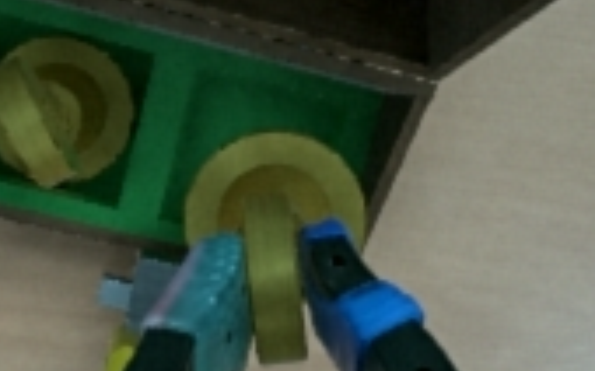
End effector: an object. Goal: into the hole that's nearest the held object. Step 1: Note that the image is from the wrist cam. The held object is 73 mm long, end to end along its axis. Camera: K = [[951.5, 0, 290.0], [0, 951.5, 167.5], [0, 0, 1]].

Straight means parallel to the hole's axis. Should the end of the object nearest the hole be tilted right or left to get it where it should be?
left
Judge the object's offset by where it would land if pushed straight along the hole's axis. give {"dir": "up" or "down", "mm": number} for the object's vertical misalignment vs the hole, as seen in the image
{"dir": "down", "mm": 8}
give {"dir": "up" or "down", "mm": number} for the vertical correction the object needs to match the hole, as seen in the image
{"dir": "up", "mm": 8}
